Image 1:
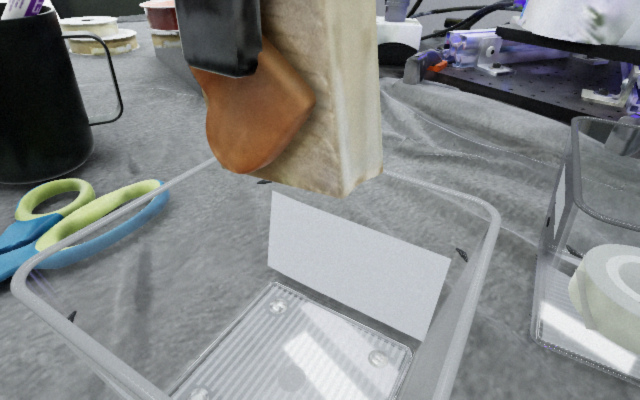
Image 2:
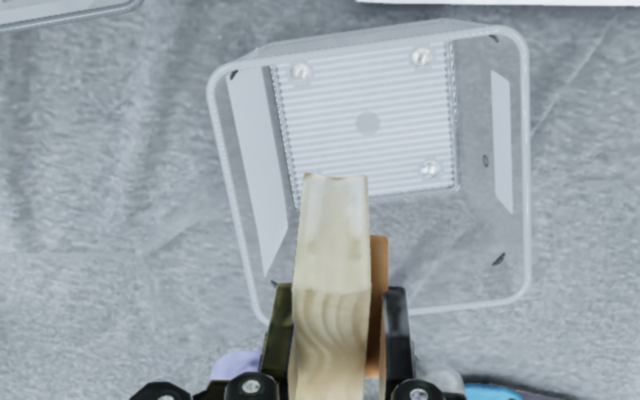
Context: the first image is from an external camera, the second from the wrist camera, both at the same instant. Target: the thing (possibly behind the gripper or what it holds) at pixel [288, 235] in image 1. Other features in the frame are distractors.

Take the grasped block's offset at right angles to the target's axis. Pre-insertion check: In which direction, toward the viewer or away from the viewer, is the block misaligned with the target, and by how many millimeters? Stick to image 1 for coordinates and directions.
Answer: Away from the viewer, 18.2 mm

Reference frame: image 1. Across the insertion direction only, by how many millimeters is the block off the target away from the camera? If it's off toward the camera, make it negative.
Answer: +18.2 mm

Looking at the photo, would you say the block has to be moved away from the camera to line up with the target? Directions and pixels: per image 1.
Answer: No

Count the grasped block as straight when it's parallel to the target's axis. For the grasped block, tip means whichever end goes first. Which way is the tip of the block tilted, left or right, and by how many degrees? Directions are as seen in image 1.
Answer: Right, 7.7 degrees

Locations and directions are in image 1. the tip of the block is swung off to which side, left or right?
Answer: right

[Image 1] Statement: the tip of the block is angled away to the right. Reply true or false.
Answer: true

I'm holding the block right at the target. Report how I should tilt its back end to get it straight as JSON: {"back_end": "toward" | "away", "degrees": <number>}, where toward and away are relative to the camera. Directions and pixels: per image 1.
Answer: {"back_end": "toward", "degrees": 9.4}

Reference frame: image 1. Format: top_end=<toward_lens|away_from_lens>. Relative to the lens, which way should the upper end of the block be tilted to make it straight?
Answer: top_end=toward_lens

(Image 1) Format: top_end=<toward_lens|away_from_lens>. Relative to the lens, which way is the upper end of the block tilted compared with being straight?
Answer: top_end=away_from_lens

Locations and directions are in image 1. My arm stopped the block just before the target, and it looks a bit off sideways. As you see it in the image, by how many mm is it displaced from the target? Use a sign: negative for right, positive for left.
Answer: -2.5 mm

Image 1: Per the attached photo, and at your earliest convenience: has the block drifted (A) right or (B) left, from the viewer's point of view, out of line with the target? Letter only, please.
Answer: A
